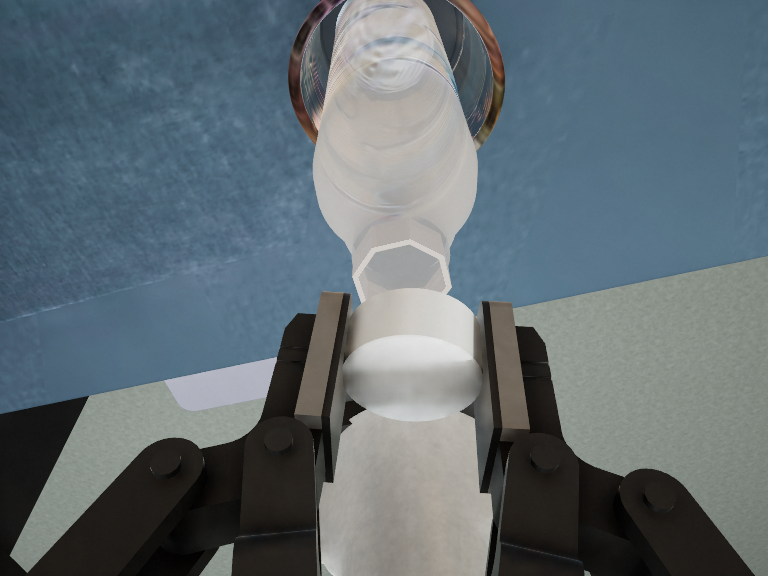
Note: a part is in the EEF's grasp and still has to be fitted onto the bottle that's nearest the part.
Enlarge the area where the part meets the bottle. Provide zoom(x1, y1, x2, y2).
zoom(270, 210, 500, 440)
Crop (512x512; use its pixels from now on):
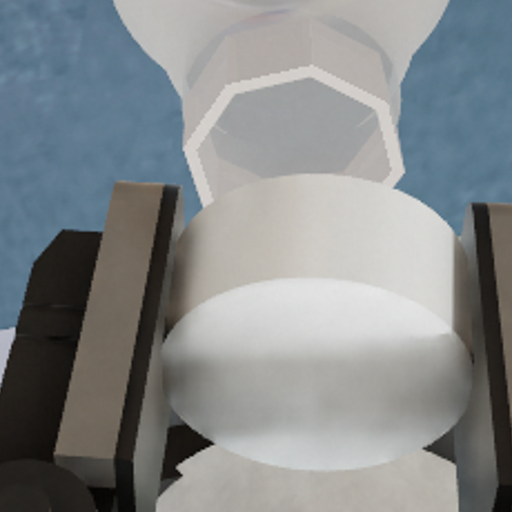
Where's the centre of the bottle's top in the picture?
(294, 160)
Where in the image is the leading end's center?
(319, 278)
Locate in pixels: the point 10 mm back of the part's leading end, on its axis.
(316, 355)
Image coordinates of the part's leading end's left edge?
(173, 278)
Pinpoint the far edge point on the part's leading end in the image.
(328, 368)
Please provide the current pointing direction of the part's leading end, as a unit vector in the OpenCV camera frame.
[0.07, -0.71, 0.70]
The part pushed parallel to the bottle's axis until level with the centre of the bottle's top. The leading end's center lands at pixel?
(311, 173)
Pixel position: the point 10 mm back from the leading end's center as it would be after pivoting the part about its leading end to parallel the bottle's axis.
(325, 343)
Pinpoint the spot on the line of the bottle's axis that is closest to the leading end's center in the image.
(301, 265)
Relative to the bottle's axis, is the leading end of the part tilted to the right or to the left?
right
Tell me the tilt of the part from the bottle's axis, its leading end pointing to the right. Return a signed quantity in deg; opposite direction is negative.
5.4
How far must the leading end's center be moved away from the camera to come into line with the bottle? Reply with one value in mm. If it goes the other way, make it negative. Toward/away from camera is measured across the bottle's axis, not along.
-1.9
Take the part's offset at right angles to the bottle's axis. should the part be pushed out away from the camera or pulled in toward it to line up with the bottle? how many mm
pulled in toward the camera, 1.9 mm
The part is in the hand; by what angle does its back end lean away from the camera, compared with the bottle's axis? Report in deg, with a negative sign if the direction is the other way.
9.9
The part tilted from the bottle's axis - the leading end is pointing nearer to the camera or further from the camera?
nearer
